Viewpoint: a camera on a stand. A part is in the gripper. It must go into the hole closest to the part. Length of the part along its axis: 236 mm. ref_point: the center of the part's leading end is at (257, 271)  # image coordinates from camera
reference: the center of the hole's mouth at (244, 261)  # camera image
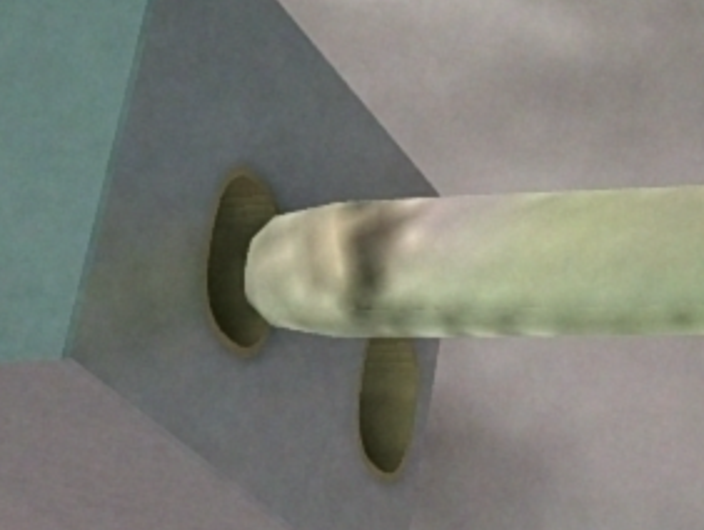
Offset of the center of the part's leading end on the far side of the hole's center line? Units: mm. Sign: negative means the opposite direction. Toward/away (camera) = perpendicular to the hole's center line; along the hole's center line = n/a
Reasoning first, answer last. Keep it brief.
Leading end at (257, 271), hole at (244, 261)
Gap along the axis ≈ 2.2 mm
Pushed straight in, it lands at (240, 272)
Its miss has a component of 5.2 px nearer to the camera
Scale that way ≈ 4.55 px/mm
Offset = 5.2 / 4.55 = 1.1 mm
So: -1.1
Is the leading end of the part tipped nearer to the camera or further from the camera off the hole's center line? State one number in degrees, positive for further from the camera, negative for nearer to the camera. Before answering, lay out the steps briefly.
Leading end at (257, 271)
30 mm back along its center line: (517, 264)
If it were straight, that would be at (508, 254)
The difference has a component of 9.6 px further from the camera
At about 3.77 px/mm, that's 9.6 / 3.77 = 2.5 mm
Its tail end leans asin(2.5 / 30) = 5° that way, so its leading end points nearer to the camera
So: -5
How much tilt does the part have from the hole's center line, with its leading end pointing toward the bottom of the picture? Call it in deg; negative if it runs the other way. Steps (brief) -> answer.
Leading end at (257, 271)
30 mm back along its center line: (517, 264)
If it were straight, that would be at (508, 254)
The difference has a component of 11.4 px toward the bottom of the picture
At about 9.68 px/mm, that's 11.4 / 9.68 = 1.2 mm
Its tail end leans asin(1.2 / 30) = 2° that way, so its leading end points toward the top of the picture
So: -2
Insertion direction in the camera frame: [-0.85, 0.04, 0.52]
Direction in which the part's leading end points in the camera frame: [-0.89, 0.01, 0.45]
